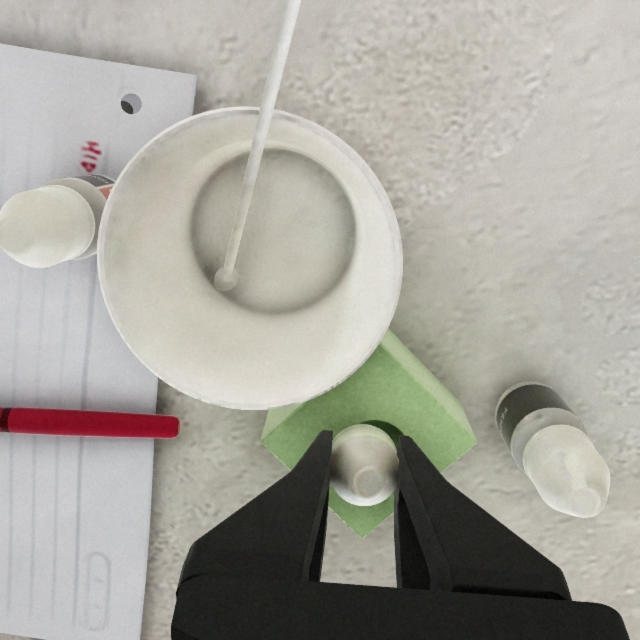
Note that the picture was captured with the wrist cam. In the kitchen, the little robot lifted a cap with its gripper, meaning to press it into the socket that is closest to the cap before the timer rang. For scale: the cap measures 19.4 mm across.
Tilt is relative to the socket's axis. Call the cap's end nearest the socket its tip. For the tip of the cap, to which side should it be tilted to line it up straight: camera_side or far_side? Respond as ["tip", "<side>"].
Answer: ["tip", "camera_side"]
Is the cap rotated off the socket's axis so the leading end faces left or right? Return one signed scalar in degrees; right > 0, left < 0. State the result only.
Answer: -1
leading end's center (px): (362, 458)
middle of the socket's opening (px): (374, 453)
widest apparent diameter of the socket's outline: 72 px
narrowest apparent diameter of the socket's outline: 66 px
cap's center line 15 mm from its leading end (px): (364, 471)
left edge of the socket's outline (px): (338, 456)
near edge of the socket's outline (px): (371, 420)
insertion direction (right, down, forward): [0.03, -0.24, 0.97]
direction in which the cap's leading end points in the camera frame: [0.03, -0.02, 1.00]
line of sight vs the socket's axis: 25°
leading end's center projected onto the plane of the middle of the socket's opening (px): (362, 453)
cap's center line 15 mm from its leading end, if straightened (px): (363, 483)
